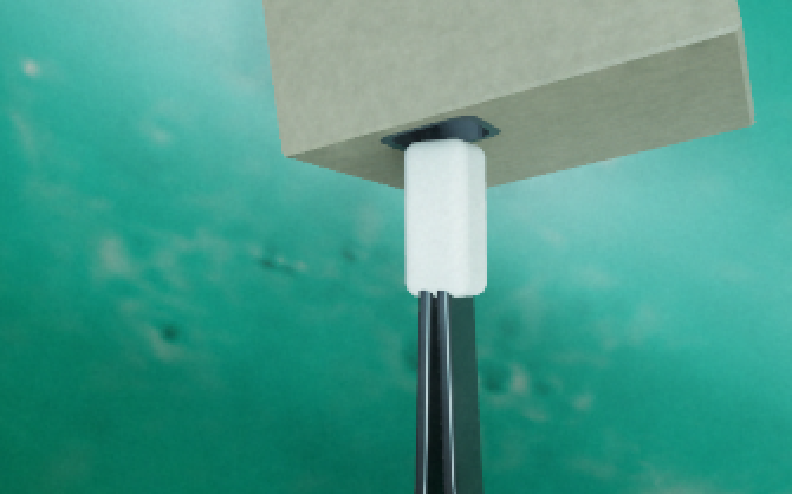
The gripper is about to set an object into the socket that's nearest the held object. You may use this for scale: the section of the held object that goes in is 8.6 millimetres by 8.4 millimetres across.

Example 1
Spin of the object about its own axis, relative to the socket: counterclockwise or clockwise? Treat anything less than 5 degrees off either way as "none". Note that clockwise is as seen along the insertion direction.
none
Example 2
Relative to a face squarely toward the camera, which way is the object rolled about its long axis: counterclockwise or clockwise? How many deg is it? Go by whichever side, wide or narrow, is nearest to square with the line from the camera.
Counterclockwise, 24.1 degrees
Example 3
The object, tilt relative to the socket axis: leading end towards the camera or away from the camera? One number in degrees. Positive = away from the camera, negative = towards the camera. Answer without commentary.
-5.4
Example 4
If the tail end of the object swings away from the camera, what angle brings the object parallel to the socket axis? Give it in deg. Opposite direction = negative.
-5.4
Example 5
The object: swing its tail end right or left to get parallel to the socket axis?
Right
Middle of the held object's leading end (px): [445, 143]
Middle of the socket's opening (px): [441, 136]
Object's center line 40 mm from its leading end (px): [449, 470]
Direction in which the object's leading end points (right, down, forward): [-0.01, -1.00, 0.07]
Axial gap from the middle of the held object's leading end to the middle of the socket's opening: 0.9 mm
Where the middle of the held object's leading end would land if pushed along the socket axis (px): [443, 135]
